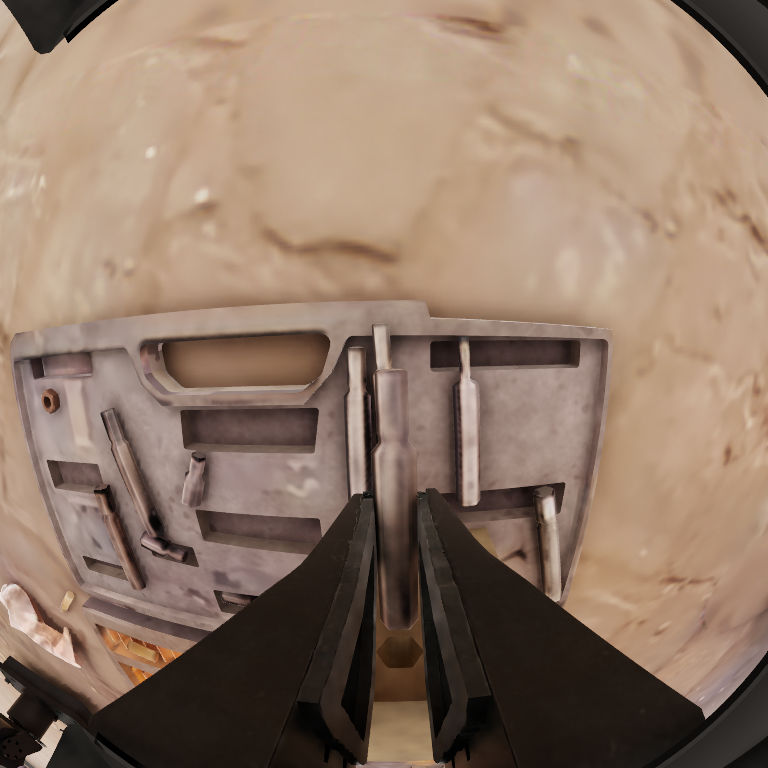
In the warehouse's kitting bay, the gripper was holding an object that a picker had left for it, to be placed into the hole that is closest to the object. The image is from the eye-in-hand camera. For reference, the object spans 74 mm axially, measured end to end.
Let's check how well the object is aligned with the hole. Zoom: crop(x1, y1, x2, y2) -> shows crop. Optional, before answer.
crop(300, 470, 520, 690)
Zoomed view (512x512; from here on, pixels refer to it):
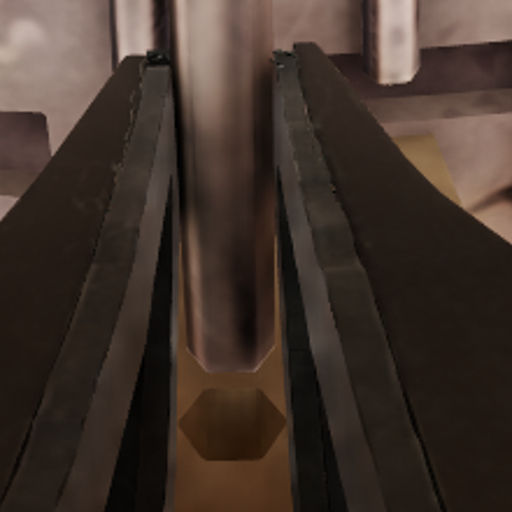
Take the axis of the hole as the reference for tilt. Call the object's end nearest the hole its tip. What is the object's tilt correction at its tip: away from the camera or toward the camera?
The tip needs 6° away from the camera.
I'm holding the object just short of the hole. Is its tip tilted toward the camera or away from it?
Toward the camera.
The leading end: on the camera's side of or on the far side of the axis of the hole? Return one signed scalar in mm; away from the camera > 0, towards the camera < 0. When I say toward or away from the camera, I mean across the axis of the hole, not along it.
0
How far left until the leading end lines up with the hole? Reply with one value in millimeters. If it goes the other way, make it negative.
0
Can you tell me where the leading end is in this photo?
[231, 351]
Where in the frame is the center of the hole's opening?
[232, 423]
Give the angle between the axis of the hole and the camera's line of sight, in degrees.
37 degrees
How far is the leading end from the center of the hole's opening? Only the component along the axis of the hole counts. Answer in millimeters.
16 mm
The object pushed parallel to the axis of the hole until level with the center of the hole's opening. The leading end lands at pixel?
[232, 424]
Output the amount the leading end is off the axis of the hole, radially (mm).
0 mm
